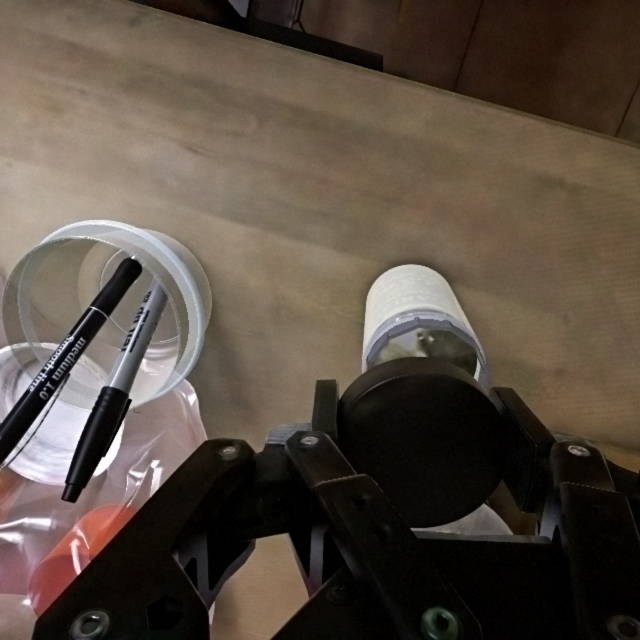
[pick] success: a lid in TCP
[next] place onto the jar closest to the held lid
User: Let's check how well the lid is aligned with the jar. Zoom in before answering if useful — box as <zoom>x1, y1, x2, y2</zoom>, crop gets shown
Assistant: <zoom>240, 250, 500, 510</zoom>
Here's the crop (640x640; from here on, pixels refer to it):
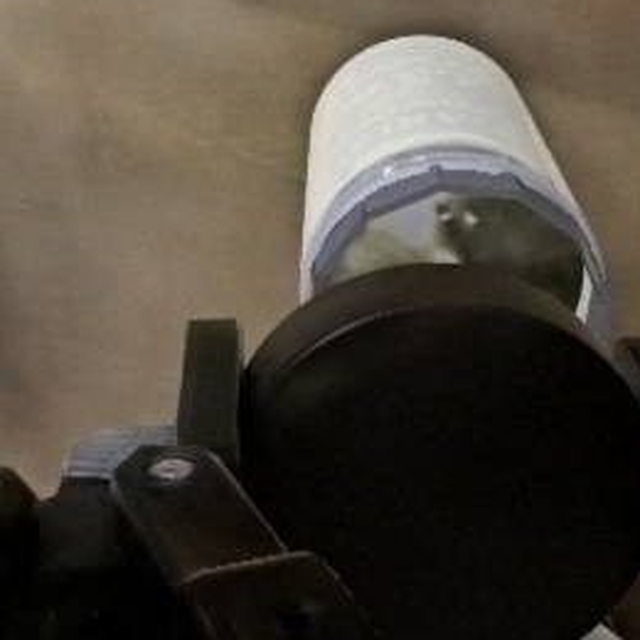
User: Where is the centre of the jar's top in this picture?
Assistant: (459, 327)
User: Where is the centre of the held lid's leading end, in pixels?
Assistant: (427, 448)
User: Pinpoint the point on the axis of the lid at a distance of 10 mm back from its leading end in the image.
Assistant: (441, 489)
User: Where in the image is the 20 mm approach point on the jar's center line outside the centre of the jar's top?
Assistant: (475, 387)
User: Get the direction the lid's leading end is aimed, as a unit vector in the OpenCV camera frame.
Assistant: [0.02, -0.28, 0.96]
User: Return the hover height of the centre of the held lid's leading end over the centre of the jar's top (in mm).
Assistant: 32 mm
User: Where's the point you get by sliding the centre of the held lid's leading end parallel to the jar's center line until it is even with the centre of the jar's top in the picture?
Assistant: (409, 343)
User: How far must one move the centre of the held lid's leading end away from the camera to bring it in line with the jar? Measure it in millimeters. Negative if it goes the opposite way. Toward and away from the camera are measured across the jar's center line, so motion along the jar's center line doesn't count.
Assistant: -1
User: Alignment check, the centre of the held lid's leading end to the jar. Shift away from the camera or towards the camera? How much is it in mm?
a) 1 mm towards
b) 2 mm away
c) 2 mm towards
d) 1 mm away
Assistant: a
